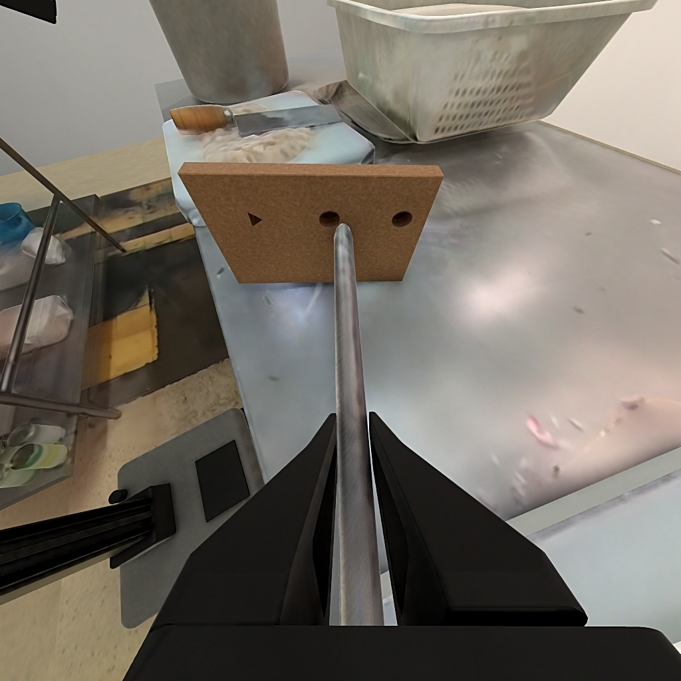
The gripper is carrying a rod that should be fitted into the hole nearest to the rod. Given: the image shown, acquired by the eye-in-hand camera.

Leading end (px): [342, 225]
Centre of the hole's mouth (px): [329, 219]
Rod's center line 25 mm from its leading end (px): [343, 248]
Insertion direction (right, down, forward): [-0.05, -0.88, 0.47]
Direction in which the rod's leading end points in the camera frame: [-0.03, -0.91, 0.40]
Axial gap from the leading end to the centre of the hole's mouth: 17 mm
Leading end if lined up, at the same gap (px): [329, 232]
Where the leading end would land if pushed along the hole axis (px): [341, 212]

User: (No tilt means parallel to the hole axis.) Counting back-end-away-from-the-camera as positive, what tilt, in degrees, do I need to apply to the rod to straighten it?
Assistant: -4 degrees

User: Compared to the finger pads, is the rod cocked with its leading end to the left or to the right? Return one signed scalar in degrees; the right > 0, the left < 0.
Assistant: 0

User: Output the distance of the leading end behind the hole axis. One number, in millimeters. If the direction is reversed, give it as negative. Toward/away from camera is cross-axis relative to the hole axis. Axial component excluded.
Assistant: -5

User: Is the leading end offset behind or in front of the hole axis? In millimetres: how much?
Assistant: 5 mm in front

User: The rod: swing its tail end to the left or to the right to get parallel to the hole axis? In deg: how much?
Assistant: 1° right
